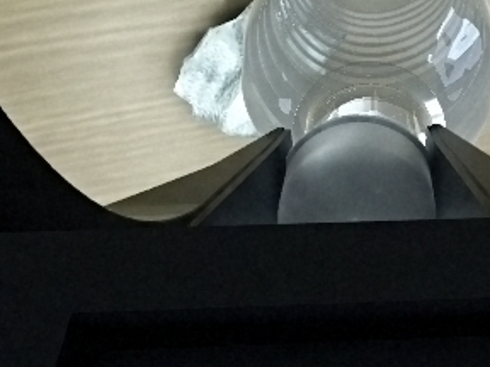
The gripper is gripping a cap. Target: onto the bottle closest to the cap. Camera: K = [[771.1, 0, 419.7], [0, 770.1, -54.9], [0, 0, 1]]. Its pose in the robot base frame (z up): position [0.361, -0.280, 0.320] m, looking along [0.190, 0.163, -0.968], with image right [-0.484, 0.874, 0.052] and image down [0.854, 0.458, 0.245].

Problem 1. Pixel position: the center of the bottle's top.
(368, 163)
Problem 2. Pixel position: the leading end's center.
(358, 189)
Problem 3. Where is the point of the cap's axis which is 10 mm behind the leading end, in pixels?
(357, 217)
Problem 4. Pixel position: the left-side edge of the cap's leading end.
(278, 188)
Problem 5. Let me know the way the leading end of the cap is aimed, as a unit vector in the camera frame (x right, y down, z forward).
[-0.06, -0.16, 0.99]
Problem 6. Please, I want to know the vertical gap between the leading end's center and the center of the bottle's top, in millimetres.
5 mm
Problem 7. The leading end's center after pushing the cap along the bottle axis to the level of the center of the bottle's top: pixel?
(359, 175)
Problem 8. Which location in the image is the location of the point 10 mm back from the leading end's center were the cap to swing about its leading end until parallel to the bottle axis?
(357, 222)
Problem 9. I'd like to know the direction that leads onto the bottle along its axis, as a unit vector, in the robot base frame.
[0.00, 0.00, -1.00]
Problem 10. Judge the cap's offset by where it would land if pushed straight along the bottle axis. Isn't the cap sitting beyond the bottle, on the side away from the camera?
Yes
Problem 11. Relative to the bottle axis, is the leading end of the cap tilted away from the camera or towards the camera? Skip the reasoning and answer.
away
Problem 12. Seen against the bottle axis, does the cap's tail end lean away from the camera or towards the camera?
towards
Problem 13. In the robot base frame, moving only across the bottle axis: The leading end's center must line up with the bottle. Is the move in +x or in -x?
-x
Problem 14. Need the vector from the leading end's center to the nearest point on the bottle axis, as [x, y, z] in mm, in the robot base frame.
[-3.0, 0.4, 0.0]
